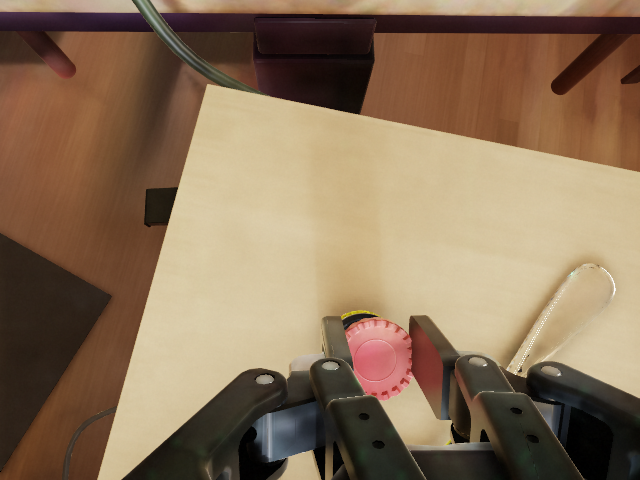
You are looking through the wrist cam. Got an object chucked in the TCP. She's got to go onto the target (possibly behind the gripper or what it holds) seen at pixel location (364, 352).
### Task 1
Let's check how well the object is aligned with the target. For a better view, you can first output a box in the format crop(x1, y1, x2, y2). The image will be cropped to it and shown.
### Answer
crop(280, 290, 440, 450)
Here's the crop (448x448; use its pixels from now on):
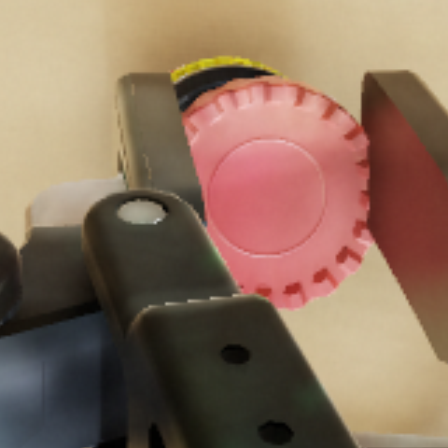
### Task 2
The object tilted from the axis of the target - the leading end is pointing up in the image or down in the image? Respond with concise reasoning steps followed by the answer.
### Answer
Leading end at (262, 187)
10 mm back along its center line: (276, 212)
If it were straight, that would be at (275, 192)
The difference has a component of 19.9 px down in the image
At about 7.88 px/mm, that's 19.9 / 7.88 = 2.5 mm
Its rear end leans asin(2.5 / 10) = 14° that way, so its leading end points up in the image
Answer: up
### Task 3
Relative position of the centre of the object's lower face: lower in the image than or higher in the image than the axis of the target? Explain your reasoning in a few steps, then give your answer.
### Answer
Leading end at (262, 187), target at (236, 174)
Gap along the axis ≈ 8.6 mm
Pushed straight on, it lands at (253, 183)
Its miss has a component of 9.6 px down in the image
Scale that way ≈ 7.04 px/mm
Offset = 9.6 / 7.04 = 1.4 mm
Answer: lower
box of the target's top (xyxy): [127, 63, 344, 288]
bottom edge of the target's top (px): (238, 289)
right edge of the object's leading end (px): (375, 186)
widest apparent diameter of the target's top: 226 px
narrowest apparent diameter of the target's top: 215 px
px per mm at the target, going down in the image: 7.0
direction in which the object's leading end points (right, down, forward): [-0.06, -0.06, 1.00]
